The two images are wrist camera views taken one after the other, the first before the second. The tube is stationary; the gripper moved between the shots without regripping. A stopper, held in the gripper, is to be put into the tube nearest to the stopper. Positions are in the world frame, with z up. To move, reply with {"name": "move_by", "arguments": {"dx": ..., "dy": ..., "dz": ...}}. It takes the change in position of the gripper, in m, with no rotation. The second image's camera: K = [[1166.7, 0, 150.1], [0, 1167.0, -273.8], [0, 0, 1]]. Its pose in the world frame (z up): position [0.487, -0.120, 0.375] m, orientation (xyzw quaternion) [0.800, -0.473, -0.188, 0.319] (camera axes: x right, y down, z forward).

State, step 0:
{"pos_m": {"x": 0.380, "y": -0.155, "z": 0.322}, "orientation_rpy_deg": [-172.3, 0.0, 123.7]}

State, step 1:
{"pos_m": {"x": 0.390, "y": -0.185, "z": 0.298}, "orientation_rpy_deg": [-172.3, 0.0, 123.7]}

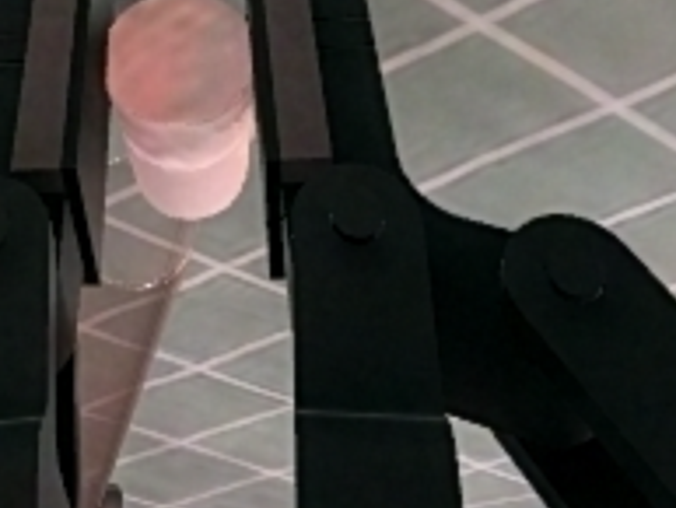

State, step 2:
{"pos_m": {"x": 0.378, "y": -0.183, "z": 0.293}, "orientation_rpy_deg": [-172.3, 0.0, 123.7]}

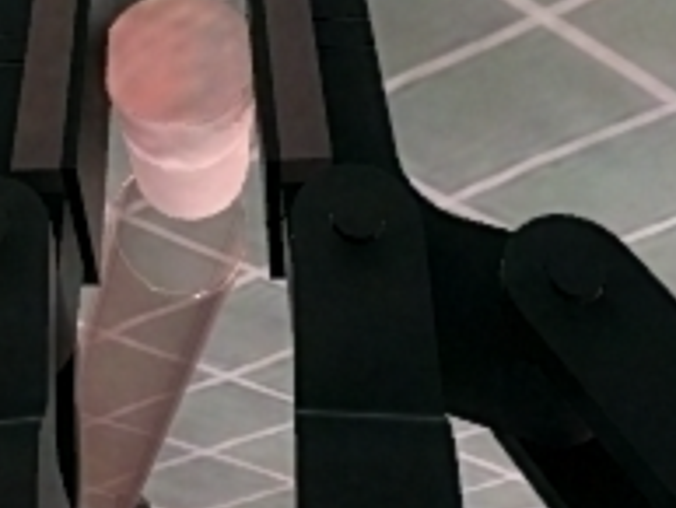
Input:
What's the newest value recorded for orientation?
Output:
[-172.3, 0.0, 123.7]

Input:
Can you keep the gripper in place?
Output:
{"name": "move_by", "arguments": {"dx": 0.000, "dy": 0.000, "dz": 0.000}}
